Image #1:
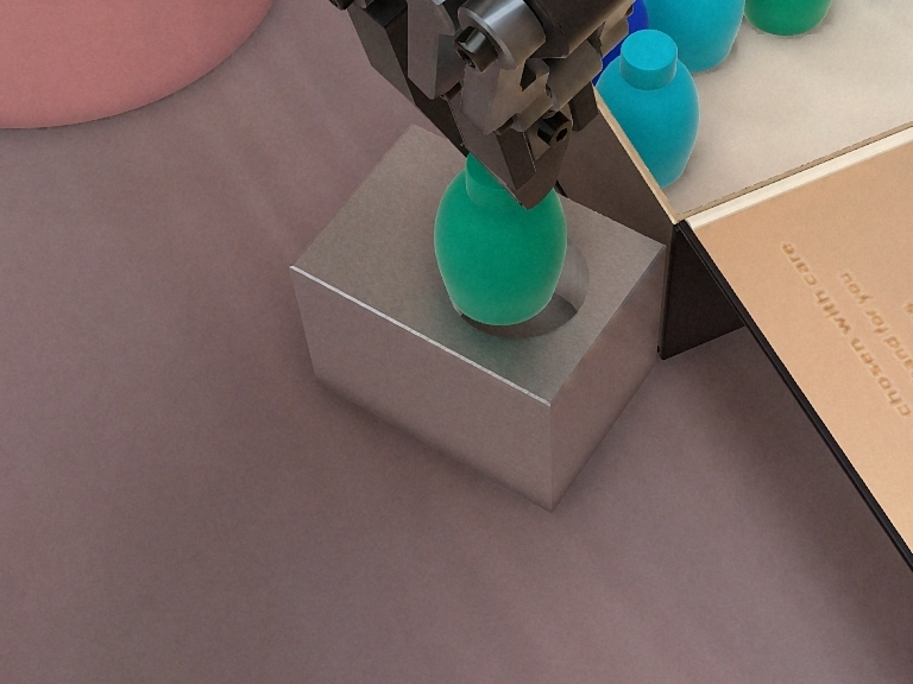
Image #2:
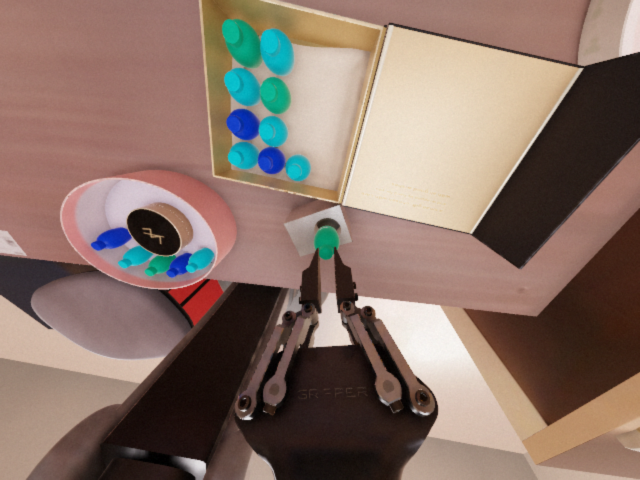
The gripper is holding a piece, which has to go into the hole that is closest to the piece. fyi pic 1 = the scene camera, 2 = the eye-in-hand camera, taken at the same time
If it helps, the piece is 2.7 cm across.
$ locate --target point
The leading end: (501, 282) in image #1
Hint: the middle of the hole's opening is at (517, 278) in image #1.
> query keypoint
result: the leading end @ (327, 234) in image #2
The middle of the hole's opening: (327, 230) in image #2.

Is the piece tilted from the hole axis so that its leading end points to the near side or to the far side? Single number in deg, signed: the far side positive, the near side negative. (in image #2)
1

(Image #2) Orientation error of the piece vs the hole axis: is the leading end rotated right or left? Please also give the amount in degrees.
1 degree left

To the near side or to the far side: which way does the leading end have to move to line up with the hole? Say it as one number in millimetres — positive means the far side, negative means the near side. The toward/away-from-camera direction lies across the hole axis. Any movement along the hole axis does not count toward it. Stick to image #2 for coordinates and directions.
-4.1

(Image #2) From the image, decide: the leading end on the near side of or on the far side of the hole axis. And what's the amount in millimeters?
4.1 mm to the far side

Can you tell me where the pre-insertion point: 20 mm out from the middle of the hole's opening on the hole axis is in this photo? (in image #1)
(515, 222)

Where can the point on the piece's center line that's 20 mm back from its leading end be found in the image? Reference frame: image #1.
(500, 226)

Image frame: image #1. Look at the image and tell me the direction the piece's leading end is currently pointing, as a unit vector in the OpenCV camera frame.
[0.03, 0.53, 0.85]

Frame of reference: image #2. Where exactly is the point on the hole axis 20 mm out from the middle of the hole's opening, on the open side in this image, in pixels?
(326, 239)

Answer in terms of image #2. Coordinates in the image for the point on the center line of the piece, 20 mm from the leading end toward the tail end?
(326, 243)

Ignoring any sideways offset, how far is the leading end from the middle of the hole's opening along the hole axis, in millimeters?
1.9 mm

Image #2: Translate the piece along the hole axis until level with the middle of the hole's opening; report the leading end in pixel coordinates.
(327, 233)

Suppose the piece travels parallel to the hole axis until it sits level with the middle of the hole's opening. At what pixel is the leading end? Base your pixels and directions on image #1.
(501, 287)
